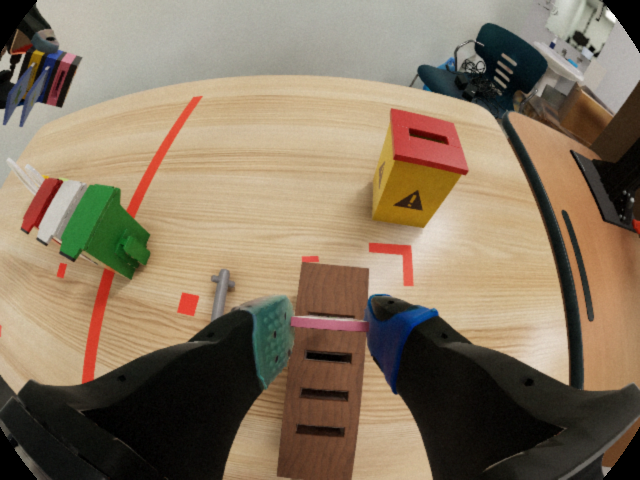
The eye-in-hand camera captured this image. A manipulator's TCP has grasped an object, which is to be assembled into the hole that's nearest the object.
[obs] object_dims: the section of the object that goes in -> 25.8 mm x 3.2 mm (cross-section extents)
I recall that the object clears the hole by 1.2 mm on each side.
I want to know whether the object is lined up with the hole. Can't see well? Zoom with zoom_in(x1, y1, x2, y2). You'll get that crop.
zoom_in(250, 240, 380, 370)
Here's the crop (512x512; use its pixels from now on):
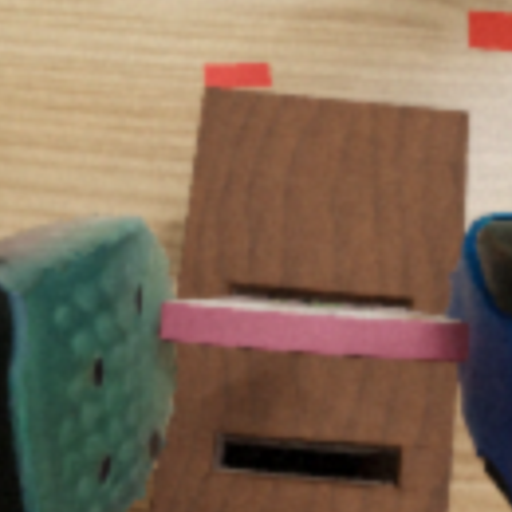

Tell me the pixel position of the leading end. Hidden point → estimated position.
(318, 312)

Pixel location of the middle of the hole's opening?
(319, 312)

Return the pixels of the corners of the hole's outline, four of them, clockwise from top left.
(231, 283), (410, 300), (408, 339), (226, 323)

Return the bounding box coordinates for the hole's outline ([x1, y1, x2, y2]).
[226, 283, 410, 339]

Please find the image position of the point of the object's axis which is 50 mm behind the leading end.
(316, 323)

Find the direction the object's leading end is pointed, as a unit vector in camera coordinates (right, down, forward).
[0.05, 0.28, 0.96]

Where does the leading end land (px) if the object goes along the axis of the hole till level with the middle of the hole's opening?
(317, 314)

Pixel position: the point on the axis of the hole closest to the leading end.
(320, 310)

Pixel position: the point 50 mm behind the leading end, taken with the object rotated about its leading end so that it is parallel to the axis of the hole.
(349, 244)

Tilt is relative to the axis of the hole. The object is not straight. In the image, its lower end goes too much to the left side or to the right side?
right

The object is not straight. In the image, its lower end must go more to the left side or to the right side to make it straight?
left

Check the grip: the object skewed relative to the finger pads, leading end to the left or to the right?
Left

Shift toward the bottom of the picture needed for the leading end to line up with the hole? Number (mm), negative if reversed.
0

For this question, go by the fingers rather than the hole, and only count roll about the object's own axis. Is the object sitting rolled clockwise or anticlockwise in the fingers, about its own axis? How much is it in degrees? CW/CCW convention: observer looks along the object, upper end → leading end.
Clockwise, 6 degrees

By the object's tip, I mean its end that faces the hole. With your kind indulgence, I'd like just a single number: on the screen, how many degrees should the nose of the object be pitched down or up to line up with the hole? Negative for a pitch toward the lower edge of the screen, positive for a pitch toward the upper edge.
-10°

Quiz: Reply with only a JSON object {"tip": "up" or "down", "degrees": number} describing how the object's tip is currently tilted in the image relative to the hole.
{"tip": "up", "degrees": 10}

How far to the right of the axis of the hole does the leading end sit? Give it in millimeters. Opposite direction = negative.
0

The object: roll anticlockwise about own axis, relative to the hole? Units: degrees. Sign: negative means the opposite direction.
1
